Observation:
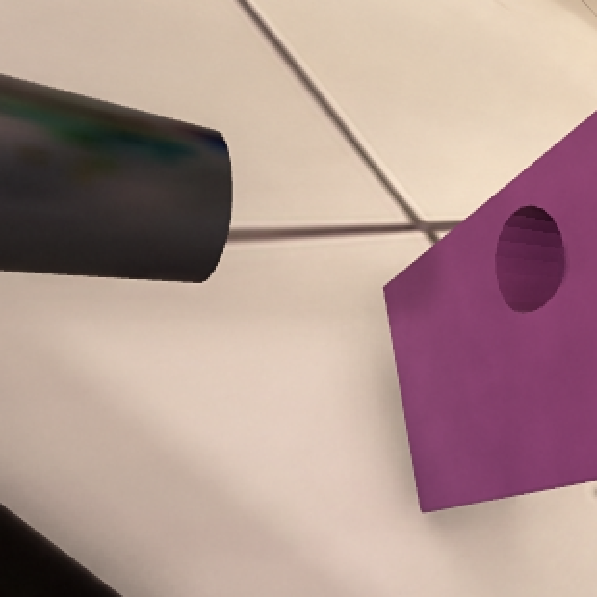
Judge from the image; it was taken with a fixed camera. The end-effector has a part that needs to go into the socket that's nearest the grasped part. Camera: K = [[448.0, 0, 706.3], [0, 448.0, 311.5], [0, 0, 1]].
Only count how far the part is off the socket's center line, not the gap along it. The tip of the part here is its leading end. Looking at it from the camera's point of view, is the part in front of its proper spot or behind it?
behind

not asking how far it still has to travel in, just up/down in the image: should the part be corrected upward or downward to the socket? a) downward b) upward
a

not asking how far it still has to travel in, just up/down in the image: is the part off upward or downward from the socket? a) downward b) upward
b

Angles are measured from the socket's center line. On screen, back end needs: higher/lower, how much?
Lower, 3°
